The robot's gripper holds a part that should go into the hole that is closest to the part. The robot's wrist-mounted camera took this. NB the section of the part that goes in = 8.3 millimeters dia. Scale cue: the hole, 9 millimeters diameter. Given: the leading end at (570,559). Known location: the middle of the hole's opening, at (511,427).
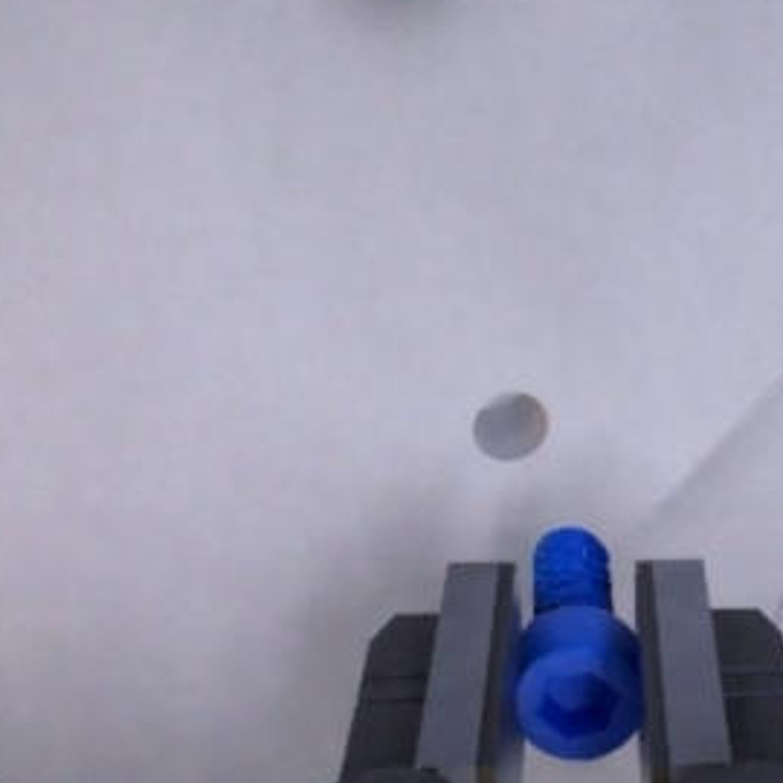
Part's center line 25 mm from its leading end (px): (579,685)
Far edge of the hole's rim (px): (523,457)
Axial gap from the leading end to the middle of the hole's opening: 27.2 mm
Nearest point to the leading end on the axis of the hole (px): (558,542)
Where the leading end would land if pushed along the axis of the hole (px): (522,444)

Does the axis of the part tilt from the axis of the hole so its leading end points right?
Yes

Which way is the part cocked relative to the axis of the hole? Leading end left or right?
Right

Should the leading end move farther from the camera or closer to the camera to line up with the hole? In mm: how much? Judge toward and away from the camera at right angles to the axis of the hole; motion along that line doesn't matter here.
Closer, 2.7 mm

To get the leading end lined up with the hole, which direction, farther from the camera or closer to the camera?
Closer

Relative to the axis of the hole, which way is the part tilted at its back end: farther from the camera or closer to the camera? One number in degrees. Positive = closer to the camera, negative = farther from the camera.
6
